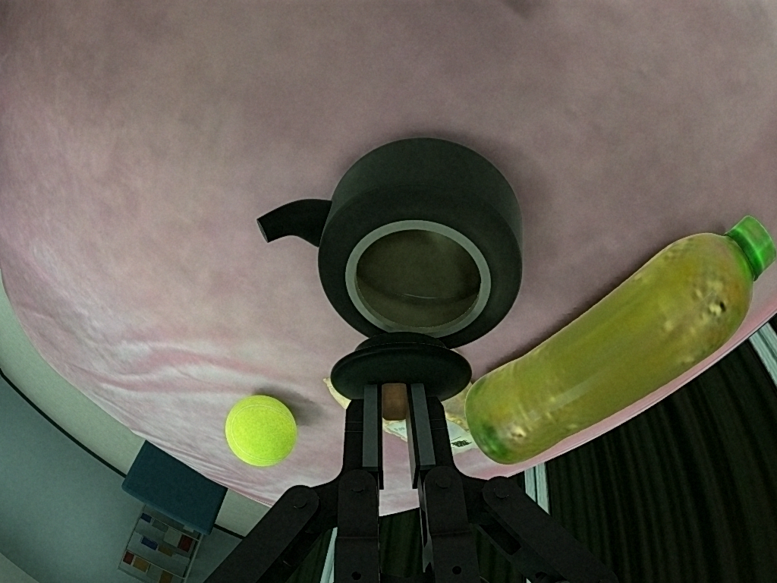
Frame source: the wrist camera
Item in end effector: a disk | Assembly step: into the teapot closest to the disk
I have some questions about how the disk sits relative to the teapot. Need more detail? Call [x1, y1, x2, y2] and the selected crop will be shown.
[230, 160, 530, 460]
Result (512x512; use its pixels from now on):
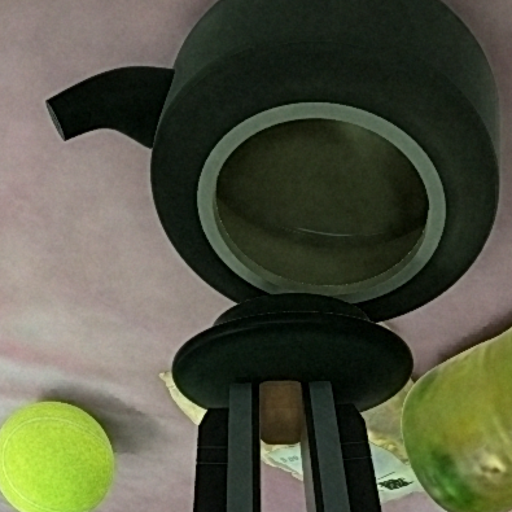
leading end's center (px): (291, 336)
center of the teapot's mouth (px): (319, 216)
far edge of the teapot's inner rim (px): (307, 294)
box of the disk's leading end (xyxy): [210, 291, 371, 371]
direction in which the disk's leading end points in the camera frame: [-0.01, -0.77, 0.64]
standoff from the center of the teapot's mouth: 7.4 mm
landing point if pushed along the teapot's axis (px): (294, 315)
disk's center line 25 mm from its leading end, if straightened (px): (278, 415)
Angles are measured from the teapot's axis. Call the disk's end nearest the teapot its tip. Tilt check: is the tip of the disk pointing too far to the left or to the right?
left
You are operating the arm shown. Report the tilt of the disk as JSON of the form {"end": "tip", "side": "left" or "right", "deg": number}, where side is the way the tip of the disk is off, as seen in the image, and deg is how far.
{"end": "tip", "side": "left", "deg": 10}
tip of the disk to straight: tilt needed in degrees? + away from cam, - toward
+12°
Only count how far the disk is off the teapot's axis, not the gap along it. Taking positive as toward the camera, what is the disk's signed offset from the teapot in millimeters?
-34.1 mm
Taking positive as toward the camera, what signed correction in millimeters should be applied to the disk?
+34.1 mm
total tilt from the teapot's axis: 16°
